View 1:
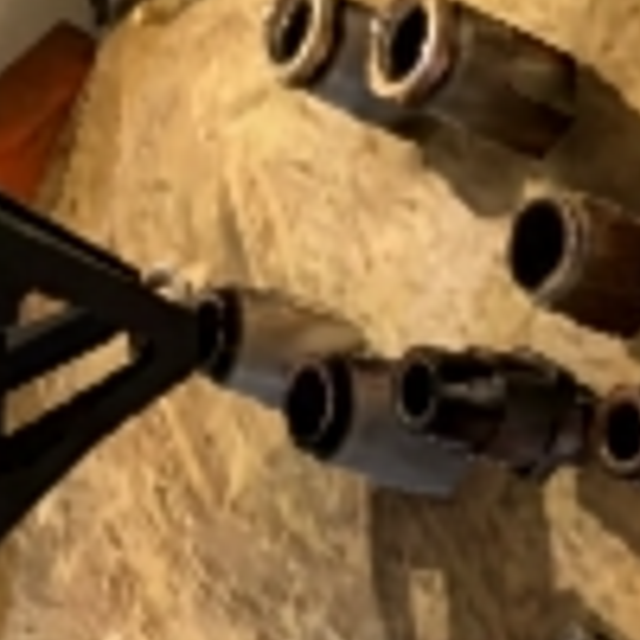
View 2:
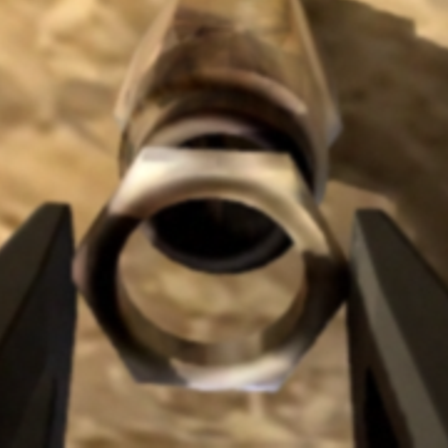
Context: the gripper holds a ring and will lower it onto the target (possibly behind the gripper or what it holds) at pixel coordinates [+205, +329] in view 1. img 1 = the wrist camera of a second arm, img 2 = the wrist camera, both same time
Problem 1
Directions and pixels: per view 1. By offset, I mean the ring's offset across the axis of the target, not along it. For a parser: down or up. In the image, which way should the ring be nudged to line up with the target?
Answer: up
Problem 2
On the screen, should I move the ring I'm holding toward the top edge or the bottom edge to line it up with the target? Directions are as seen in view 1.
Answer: top
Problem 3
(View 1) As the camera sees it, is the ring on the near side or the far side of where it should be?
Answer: the far side
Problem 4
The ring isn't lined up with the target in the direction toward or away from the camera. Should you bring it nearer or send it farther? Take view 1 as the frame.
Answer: Nearer
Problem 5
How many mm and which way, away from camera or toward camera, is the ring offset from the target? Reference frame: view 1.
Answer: 0.8 mm away from the camera.
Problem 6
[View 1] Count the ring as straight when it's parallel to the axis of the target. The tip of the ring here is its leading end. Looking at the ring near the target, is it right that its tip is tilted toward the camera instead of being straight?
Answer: No
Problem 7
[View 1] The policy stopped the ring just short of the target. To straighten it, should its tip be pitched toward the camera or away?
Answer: Its tip should be pitched toward the camera.
